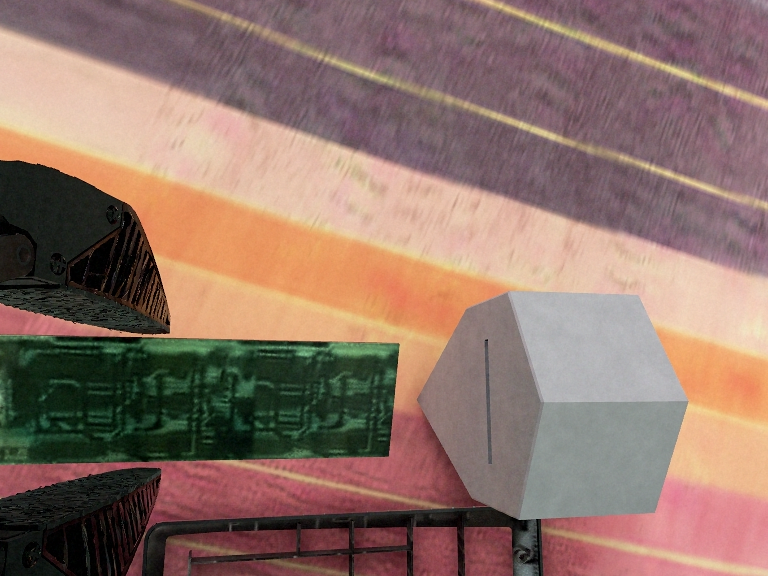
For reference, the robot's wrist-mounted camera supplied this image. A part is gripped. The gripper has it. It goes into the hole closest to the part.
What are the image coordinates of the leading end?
(394, 400)
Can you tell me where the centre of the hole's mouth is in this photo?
(488, 401)
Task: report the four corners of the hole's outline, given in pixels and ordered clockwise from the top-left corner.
(484, 339), (487, 339), (492, 465), (488, 464)
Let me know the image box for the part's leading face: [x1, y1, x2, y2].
[388, 342, 399, 457]
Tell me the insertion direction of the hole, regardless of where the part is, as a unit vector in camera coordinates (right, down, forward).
[0.98, 0.03, 0.21]
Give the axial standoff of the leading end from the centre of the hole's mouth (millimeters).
32.6
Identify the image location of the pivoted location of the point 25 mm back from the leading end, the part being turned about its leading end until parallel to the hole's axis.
(319, 401)
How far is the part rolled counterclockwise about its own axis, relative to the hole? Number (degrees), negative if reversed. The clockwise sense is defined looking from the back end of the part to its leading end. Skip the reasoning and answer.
-22
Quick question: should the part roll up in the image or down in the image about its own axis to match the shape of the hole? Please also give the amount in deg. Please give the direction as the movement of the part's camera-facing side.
22° up
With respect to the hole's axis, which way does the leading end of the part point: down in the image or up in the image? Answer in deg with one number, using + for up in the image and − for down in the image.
0
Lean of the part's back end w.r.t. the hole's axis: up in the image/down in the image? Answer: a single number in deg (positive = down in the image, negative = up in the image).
0
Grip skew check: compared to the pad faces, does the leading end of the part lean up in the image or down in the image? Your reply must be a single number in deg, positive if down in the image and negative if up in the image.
0
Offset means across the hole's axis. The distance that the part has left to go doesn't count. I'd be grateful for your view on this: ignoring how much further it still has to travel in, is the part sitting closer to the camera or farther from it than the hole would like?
farther
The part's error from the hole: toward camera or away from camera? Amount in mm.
Away from camera, 2.5 mm.
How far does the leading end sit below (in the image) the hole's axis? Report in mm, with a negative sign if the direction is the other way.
-0.4
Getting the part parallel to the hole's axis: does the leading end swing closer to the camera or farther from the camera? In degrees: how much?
1° closer
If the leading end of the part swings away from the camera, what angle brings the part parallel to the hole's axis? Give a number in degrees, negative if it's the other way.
-1
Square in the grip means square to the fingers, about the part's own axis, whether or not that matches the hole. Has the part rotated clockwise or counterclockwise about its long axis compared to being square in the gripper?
Clockwise
